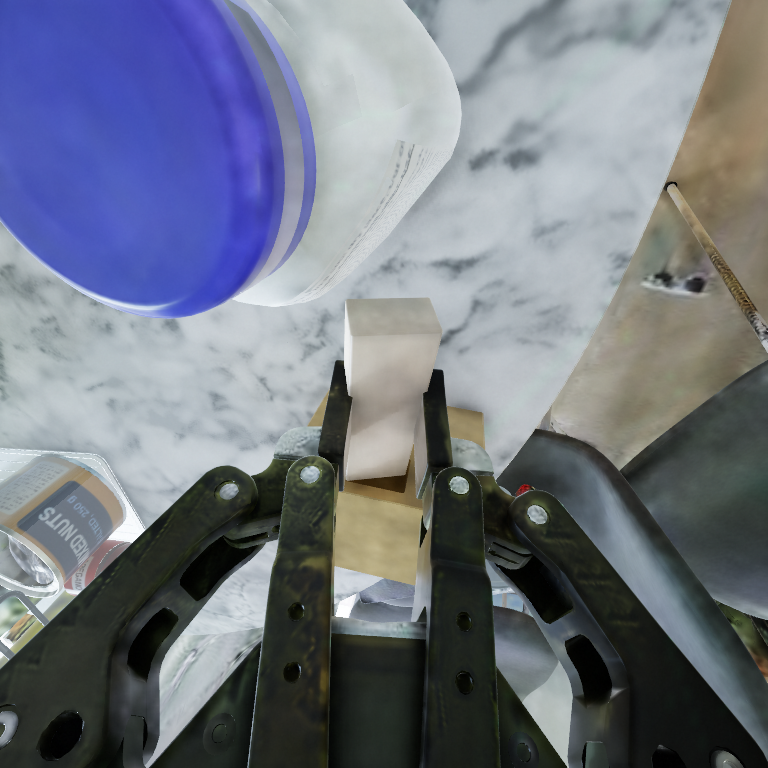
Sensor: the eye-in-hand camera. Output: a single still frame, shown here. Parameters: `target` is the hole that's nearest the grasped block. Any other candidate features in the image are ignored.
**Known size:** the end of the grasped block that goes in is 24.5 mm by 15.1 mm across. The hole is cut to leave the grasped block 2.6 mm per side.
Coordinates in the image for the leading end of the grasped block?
(373, 462)

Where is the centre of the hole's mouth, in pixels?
(373, 468)

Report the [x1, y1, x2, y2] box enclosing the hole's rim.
[332, 446, 411, 493]

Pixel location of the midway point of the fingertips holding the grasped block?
(386, 383)

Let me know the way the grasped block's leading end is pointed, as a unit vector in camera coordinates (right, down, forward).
[-0.09, 0.67, 0.74]

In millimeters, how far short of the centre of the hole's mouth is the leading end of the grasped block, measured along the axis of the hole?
3.6 mm

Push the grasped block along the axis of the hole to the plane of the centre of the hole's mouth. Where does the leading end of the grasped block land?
(372, 469)

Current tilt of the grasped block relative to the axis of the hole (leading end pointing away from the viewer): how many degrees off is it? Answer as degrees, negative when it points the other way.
16

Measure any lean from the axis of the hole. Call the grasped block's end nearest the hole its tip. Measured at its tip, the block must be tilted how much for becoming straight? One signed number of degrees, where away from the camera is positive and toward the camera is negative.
-16°

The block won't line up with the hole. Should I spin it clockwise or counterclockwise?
Spin it 21° clockwise.

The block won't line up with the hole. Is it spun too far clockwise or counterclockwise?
It's spun 21° too far counterclockwise.

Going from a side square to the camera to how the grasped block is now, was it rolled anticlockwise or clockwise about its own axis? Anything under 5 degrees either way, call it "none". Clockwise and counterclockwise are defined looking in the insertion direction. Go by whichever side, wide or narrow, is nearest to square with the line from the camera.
anticlockwise

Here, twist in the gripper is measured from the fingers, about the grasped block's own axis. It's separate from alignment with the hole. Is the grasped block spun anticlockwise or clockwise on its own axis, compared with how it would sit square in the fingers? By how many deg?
11 degrees anticlockwise
